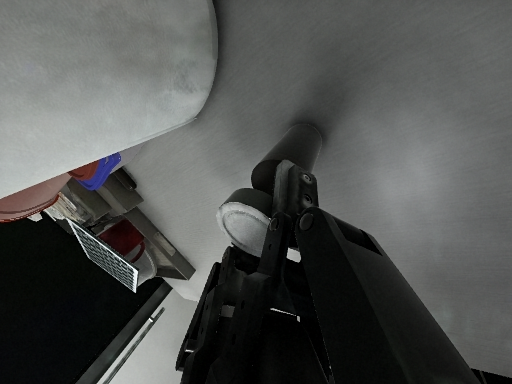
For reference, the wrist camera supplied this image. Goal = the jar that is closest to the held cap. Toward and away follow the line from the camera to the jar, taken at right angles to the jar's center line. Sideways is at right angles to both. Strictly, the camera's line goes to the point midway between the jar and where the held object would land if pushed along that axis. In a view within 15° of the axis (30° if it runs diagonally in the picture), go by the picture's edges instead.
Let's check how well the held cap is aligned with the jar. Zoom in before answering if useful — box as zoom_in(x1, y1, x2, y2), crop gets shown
zoom_in(220, 130, 350, 260)
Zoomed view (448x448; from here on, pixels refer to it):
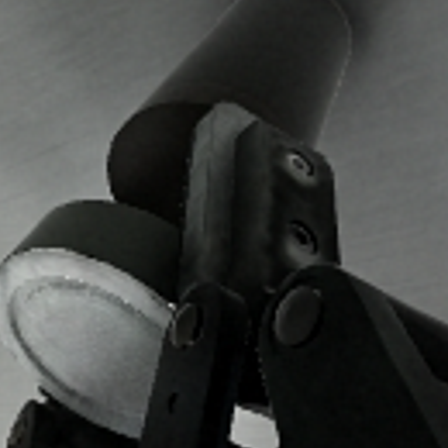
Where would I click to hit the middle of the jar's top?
(195, 191)
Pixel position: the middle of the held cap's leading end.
(132, 298)
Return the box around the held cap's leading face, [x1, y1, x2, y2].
[31, 200, 248, 382]
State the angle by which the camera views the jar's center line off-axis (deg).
38
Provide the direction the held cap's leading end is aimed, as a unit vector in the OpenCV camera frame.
[0.45, -0.59, 0.68]
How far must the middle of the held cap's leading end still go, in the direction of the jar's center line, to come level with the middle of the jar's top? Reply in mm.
33.5 mm
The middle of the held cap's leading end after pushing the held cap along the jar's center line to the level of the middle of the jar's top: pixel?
(195, 193)
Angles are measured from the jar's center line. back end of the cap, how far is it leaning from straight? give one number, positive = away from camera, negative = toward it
+4°
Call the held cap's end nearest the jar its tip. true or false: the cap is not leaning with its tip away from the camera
true
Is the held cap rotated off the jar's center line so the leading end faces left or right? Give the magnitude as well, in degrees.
1° right
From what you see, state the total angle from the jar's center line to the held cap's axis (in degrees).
4
